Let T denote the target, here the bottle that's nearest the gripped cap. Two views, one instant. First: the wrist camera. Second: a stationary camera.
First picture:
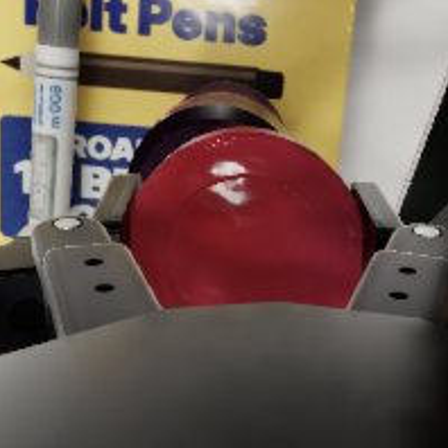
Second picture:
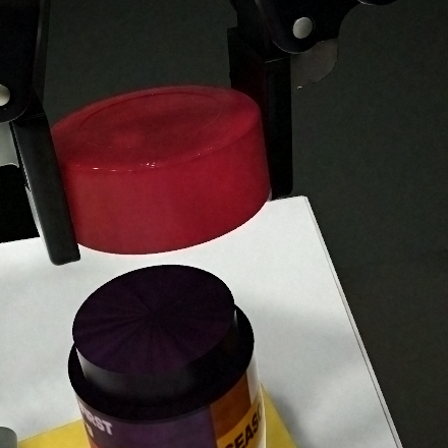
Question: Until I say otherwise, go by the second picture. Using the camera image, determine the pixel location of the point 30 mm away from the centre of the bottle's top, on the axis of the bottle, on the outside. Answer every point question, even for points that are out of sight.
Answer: (132, 217)
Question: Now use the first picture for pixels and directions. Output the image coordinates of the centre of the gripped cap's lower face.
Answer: (245, 236)
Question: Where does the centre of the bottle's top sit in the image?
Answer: (213, 202)
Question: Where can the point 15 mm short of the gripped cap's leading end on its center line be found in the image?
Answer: (245, 250)
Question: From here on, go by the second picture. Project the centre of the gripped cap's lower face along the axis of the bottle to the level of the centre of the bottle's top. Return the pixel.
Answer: (186, 303)
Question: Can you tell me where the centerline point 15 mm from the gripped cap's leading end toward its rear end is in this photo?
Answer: (154, 141)
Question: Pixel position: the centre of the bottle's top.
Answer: (153, 314)
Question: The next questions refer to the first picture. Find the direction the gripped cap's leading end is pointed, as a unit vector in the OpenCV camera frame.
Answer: [-0.06, -0.20, 0.98]
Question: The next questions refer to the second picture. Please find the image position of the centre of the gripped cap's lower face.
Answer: (166, 199)
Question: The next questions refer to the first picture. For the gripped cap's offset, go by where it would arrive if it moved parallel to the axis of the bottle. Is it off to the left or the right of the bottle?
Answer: right
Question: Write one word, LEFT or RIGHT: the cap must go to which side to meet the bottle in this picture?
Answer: LEFT
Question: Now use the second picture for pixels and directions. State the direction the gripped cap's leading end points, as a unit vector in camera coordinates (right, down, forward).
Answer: [0.14, 0.88, 0.46]
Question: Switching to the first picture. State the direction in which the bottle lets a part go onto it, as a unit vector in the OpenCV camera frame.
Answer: [-0.04, -0.28, 0.96]
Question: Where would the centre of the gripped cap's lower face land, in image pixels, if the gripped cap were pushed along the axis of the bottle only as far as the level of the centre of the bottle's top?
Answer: (246, 204)
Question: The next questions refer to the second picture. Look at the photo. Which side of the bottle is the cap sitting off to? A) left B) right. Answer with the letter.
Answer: B
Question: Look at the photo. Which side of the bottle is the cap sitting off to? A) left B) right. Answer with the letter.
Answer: B
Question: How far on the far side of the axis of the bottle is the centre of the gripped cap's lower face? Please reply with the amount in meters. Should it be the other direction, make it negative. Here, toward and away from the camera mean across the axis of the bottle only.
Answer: +0.0014
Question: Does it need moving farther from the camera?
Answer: No.
